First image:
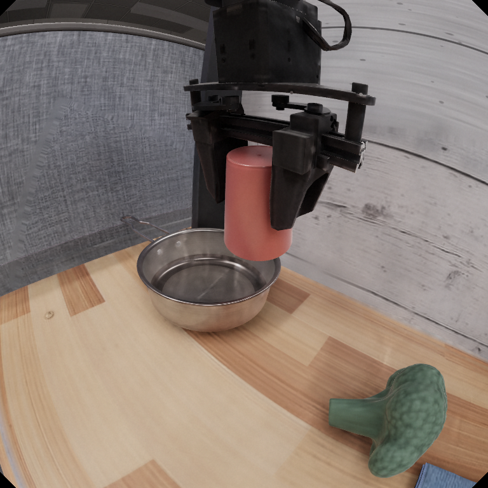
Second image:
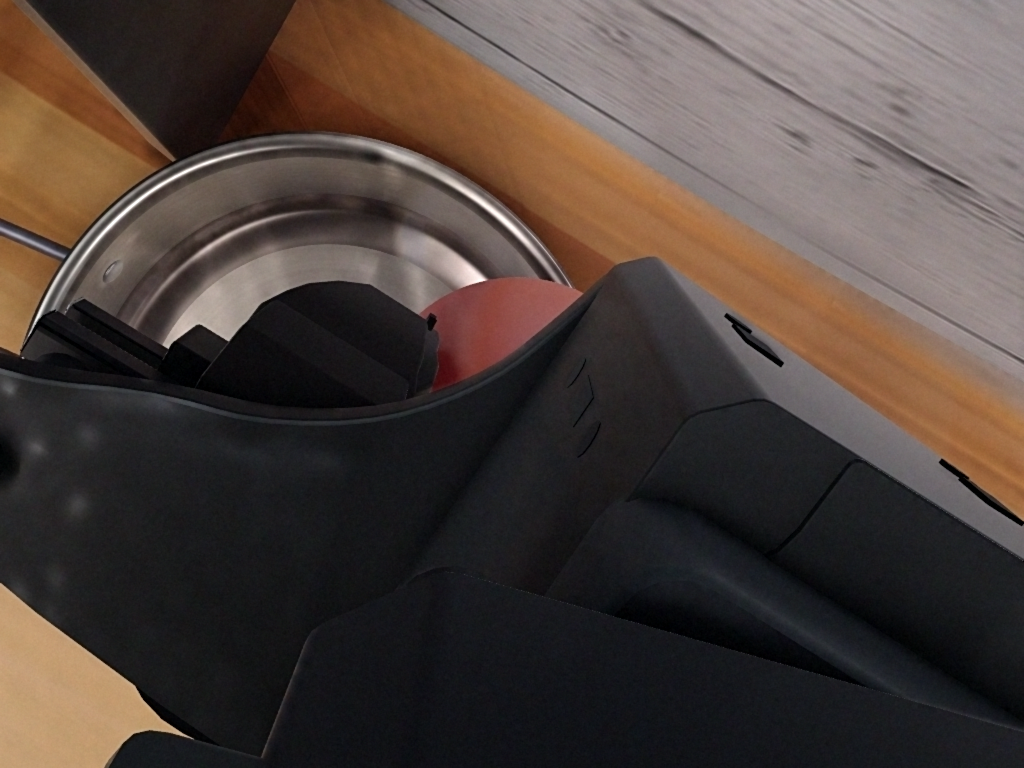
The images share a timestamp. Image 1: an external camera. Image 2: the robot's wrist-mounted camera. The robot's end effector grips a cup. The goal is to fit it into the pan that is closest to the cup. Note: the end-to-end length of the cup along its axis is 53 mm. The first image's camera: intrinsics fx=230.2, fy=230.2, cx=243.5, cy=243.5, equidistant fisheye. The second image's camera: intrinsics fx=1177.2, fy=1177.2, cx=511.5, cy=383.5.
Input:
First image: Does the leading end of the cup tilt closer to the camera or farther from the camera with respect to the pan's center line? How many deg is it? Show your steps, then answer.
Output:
If it were straight, the cup would be seen about 65° from end-on
It's seen about 50° from end-on
Its back end leans 65 - 50 = 15° closer to the camera, so its leading end points farther from the camera
Final answer: 15° farther
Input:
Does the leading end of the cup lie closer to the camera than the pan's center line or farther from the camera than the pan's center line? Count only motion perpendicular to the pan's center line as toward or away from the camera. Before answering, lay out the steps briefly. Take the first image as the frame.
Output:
Leading end at (258, 237), pan at (208, 257)
Gap along the axis ≈ 19.6 mm
Pushed straight in, it lands at (254, 263)
Its miss has a component of 3.5 px closer to the camera
Scale that way ≈ 0.78 px/mm
Offset = 3.5 / 0.78 = 4.5 mm
Final answer: Closer
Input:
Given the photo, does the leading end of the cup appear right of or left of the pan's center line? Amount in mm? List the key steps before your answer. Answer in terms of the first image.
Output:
Leading end at (258, 237), pan at (208, 257)
Gap along the axis ≈ 19.6 mm
Pushed straight in, it lands at (254, 263)
Its miss has a component of 46.8 px right
Scale that way ≈ 1.51 px/mm
Offset = 46.8 / 1.51 = 31.0 mm
Final answer: 31.0 mm right
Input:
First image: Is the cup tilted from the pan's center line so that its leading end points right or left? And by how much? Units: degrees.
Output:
6° right
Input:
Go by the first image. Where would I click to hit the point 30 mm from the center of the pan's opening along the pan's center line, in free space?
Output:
(209, 215)
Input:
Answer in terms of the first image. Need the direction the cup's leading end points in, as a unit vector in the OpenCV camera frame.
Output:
[0.02, 0.75, 0.66]
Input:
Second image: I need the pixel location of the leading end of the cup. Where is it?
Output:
(516, 419)
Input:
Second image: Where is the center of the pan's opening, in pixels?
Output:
(314, 428)
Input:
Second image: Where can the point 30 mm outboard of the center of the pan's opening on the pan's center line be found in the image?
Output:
(291, 428)
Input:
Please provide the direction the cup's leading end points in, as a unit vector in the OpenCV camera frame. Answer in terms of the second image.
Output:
[0.00, -0.23, 0.97]
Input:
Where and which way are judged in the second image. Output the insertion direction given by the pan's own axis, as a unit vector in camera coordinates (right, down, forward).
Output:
[-0.06, 0.03, 1.00]
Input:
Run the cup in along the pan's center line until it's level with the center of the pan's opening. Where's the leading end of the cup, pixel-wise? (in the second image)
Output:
(508, 420)
